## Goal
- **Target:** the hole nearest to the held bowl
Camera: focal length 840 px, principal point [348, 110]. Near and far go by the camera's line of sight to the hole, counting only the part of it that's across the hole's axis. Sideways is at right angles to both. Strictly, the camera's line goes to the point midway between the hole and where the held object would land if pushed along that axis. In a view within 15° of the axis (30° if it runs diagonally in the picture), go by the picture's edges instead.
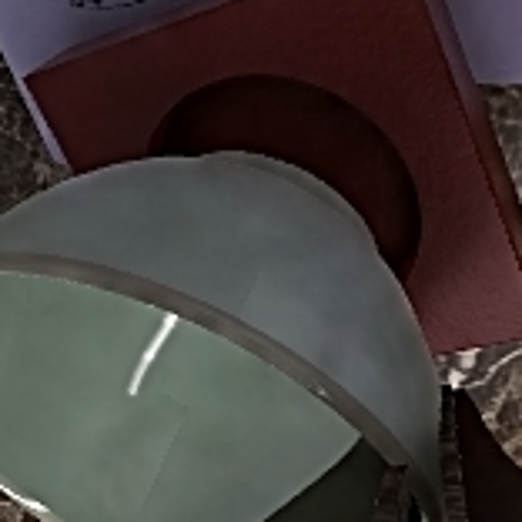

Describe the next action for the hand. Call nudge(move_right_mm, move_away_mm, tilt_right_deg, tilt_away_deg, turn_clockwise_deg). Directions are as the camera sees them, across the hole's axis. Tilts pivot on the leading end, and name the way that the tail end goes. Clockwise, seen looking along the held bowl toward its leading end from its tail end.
nudge(-1.6, -0.9, -1, -18, 0)
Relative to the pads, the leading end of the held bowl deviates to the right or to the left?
Right
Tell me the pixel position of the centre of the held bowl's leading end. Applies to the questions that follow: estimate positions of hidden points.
[271, 237]
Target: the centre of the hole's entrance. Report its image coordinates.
[277, 212]
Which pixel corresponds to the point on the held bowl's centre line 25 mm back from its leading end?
[230, 318]
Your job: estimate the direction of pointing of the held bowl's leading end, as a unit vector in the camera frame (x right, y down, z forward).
[0.30, -0.62, 0.72]
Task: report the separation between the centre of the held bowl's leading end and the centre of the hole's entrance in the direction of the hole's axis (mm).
9.4
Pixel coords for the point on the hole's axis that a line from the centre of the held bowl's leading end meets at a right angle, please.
[266, 231]
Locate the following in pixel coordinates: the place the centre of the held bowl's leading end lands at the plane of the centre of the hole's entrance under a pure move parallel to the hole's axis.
[281, 218]
